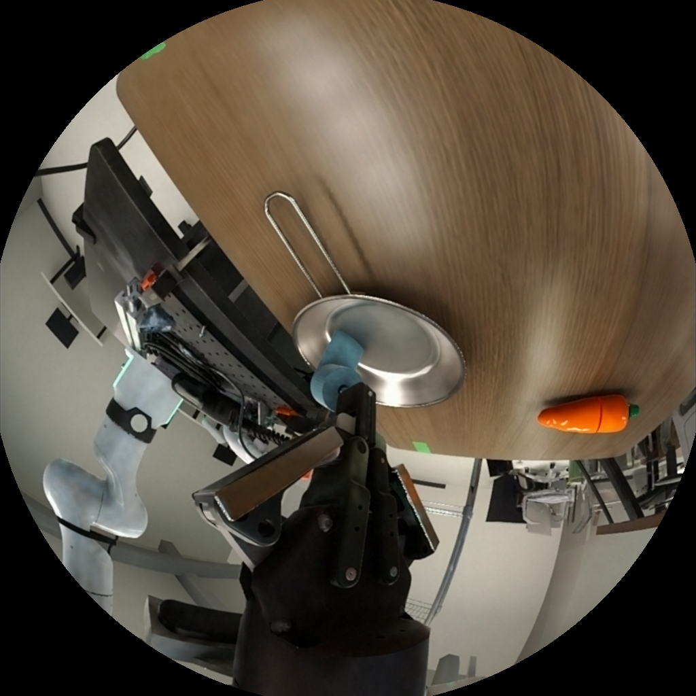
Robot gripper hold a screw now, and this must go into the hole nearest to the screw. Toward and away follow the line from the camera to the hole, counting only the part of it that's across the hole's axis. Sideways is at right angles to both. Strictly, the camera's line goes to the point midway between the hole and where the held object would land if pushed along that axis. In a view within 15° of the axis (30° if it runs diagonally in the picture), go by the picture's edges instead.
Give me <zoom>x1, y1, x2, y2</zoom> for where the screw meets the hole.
<zoom>290, 340, 390, 440</zoom>
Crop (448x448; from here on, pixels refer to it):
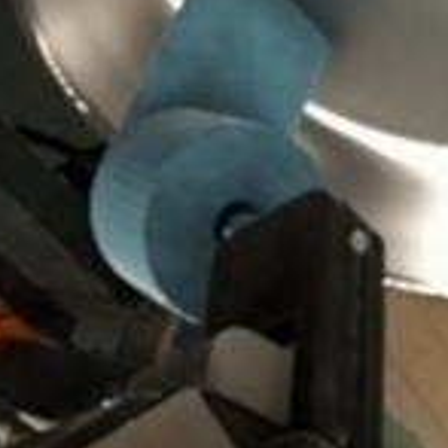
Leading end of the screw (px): (239, 233)
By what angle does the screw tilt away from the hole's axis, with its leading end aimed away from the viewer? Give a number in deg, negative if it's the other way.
-4
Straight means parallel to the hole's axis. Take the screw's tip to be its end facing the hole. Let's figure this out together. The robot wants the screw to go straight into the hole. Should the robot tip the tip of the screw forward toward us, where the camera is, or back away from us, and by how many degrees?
Back away from us, 4 degrees.
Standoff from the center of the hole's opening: 3.9 mm
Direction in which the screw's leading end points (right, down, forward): [-0.56, 0.10, 0.83]
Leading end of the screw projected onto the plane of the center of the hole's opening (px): (228, 228)
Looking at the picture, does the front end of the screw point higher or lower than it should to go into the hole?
lower
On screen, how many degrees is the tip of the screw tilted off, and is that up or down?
10°, down
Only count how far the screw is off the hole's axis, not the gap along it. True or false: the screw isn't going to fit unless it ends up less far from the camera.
False
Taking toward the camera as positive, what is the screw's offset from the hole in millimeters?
1.9 mm
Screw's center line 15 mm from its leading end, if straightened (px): (286, 253)
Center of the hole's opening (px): (240, 228)
